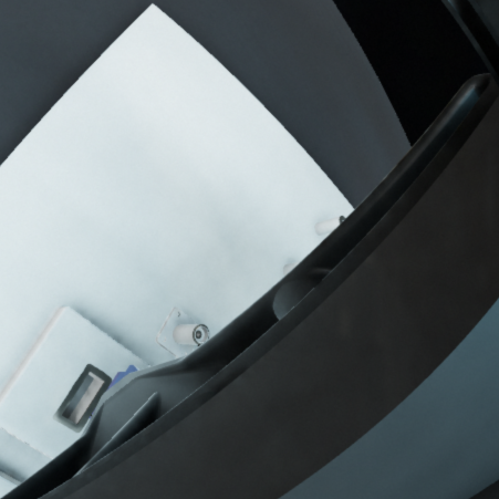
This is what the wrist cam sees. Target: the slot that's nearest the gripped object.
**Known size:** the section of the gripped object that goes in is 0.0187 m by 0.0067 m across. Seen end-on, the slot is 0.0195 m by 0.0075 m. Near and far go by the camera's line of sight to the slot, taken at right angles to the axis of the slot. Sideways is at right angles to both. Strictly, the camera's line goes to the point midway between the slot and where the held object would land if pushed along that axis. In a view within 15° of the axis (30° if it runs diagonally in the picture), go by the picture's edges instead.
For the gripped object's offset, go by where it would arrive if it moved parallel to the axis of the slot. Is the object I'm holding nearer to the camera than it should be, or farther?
It's farther than it should be.
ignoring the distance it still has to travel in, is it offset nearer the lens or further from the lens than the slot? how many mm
further from the lens, 2.1 mm
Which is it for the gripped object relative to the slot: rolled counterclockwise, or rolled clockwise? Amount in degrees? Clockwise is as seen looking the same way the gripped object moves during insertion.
clockwise, 2°
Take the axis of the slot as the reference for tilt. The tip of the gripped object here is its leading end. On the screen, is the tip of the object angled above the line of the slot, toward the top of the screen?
No
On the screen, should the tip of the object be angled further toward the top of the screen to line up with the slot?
Yes
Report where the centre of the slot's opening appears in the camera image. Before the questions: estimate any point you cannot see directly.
[83, 398]
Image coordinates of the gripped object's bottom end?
[111, 400]
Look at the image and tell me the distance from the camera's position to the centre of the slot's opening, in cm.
16.2 cm
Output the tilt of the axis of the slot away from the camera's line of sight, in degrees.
23°
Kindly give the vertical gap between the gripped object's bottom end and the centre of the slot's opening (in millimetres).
17.2 mm
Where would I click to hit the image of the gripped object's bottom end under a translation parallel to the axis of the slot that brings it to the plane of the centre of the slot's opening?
[91, 392]
